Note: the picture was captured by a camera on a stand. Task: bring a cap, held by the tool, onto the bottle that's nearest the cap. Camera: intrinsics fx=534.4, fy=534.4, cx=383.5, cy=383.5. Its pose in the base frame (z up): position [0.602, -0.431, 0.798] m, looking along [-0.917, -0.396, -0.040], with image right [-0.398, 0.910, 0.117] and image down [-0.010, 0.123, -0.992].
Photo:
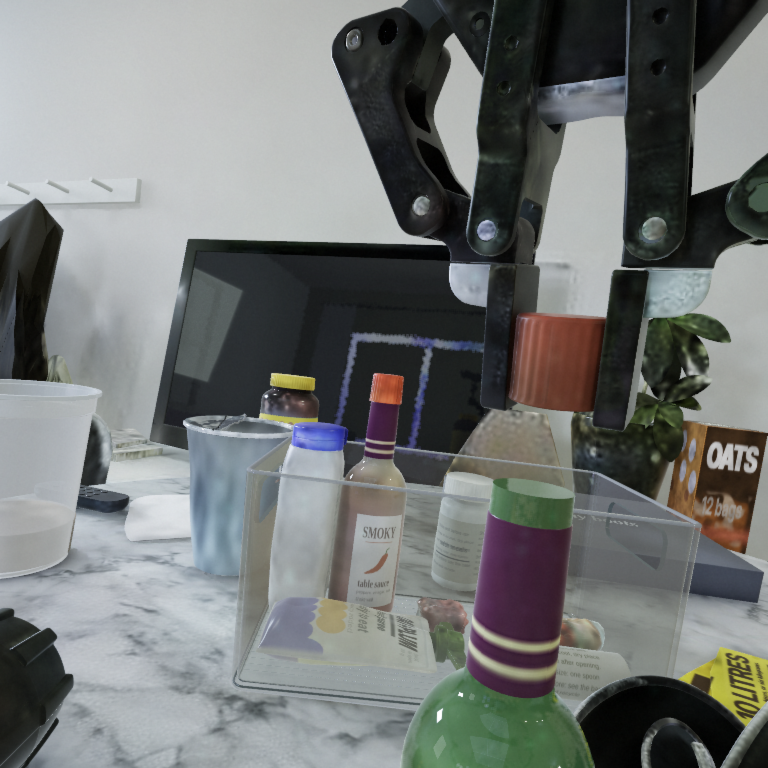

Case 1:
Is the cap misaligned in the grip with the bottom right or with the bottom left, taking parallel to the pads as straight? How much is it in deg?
0°
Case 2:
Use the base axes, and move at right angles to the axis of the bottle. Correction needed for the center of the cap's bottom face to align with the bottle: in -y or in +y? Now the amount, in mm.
2.6 mm -y
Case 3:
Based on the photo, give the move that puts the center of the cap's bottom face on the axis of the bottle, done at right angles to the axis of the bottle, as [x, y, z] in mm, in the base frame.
[1.7, -2.6, 0.0]
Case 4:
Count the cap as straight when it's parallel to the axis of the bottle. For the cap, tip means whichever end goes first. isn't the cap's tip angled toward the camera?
no
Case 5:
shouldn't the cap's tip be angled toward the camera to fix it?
yes
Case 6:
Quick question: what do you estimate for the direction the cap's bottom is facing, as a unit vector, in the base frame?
[-0.16, 0.00, -0.99]
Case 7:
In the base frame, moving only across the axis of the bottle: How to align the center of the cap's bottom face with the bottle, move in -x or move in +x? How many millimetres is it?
1.7 mm +x
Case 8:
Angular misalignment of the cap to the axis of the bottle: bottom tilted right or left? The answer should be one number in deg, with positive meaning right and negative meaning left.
1
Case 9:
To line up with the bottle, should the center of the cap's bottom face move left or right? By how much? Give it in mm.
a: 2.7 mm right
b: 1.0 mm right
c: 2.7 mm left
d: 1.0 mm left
c
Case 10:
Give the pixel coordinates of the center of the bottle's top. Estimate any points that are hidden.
[533, 487]
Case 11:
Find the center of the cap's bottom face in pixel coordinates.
[555, 401]
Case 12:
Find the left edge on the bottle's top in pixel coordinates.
[492, 480]
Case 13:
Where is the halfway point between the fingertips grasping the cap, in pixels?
[557, 410]
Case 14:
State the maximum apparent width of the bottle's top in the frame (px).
84
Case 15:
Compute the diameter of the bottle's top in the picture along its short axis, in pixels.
15
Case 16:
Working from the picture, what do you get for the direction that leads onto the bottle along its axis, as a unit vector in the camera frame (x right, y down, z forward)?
[-0.12, 0.99, 0.04]
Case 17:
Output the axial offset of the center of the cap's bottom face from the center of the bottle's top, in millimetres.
22.6
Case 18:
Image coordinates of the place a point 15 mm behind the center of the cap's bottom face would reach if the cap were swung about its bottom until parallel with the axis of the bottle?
[563, 342]
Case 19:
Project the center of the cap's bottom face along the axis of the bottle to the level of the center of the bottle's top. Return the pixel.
[544, 488]
